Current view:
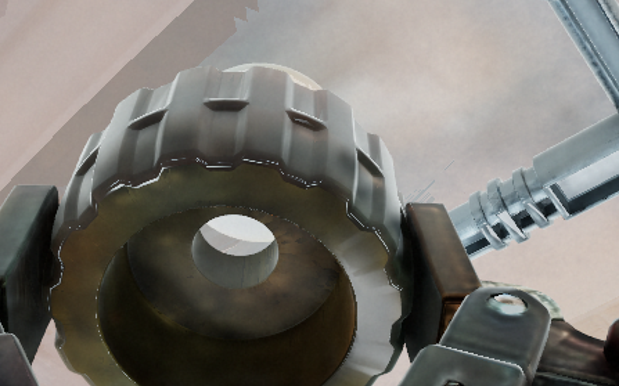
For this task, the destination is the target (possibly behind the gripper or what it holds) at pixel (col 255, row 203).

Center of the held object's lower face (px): (239, 218)
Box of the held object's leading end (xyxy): [72, 62, 403, 347]
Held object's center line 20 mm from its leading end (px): (232, 278)
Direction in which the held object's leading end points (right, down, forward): [0.00, -0.52, 0.85]
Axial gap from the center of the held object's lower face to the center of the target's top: 5.6 mm
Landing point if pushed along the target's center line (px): (241, 201)
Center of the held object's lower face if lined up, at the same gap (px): (253, 220)
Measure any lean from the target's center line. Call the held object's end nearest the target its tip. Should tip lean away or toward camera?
toward
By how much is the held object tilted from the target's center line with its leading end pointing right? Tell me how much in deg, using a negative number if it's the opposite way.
-0.6
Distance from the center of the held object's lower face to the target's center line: 2.6 mm
